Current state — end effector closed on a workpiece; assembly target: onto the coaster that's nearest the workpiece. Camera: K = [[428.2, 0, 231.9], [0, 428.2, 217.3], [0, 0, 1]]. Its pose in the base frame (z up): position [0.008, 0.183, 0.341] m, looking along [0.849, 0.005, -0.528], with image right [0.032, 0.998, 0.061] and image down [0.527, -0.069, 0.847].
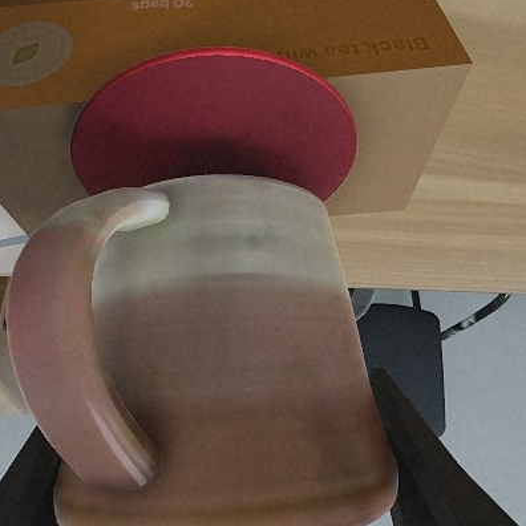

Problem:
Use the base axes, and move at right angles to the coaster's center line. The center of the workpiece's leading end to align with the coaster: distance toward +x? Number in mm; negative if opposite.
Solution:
-14.8
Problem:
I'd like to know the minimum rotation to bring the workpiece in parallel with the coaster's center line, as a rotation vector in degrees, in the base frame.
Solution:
[0, -9, 0]
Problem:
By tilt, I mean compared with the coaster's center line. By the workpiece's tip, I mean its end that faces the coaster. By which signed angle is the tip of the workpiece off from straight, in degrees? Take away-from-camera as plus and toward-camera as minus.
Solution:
-9°
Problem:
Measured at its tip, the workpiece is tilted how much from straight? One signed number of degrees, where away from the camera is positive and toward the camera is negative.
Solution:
-9°
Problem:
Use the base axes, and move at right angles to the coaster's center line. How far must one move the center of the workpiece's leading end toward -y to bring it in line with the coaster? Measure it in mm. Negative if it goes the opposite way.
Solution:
-1.5
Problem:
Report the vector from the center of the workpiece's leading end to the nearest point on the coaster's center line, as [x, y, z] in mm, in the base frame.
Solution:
[-14.8, 1.5, 0.0]
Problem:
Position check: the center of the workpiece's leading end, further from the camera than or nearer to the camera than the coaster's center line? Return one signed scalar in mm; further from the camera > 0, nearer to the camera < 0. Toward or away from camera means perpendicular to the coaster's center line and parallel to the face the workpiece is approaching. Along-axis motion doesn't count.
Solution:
14.9
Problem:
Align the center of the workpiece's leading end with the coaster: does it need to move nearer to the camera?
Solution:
yes
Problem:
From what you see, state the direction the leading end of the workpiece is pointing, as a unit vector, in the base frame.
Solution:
[-0.15, 0.01, -0.99]
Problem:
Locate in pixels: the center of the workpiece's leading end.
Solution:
(216, 223)
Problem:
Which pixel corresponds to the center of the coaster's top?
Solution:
(216, 171)
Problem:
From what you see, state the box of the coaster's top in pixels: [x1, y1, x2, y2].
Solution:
[70, 52, 358, 239]
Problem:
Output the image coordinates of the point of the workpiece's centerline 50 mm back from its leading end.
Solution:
(223, 378)
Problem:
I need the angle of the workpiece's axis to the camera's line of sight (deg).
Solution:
68°
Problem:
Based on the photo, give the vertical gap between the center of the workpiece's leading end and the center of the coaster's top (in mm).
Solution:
10.6 mm
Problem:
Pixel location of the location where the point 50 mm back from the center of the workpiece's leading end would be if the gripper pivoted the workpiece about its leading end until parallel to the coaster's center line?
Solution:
(223, 374)
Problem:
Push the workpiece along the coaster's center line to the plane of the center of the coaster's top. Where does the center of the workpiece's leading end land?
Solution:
(215, 197)
